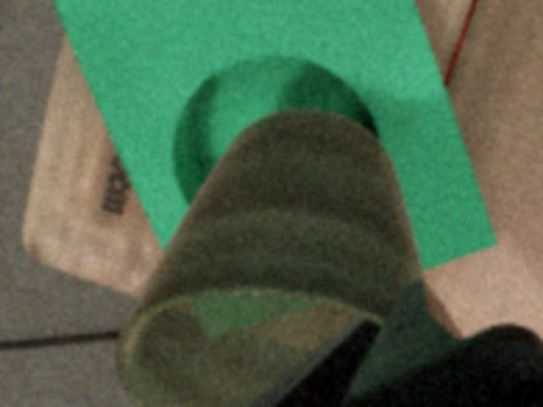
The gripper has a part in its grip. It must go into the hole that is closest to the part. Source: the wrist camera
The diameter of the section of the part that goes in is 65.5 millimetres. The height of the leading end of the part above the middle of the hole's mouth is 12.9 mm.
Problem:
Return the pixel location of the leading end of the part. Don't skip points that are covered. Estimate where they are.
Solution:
[309, 174]
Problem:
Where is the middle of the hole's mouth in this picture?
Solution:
[275, 159]
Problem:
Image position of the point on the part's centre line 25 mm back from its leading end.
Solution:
[301, 230]
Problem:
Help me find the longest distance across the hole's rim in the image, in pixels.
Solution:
210 px
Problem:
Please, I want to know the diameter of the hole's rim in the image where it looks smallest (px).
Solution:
198 px
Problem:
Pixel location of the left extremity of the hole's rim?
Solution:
[173, 136]
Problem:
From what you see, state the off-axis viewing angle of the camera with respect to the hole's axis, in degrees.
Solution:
19 degrees
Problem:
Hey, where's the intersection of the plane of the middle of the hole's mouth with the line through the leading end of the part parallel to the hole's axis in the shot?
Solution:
[311, 161]
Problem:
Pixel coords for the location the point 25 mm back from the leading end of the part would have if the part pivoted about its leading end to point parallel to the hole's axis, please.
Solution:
[305, 203]
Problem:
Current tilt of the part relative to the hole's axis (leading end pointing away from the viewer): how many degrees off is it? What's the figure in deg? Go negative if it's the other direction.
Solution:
-22
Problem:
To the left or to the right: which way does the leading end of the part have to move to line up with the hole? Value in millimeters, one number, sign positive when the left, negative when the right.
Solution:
12
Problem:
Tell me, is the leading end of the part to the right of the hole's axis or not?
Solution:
yes
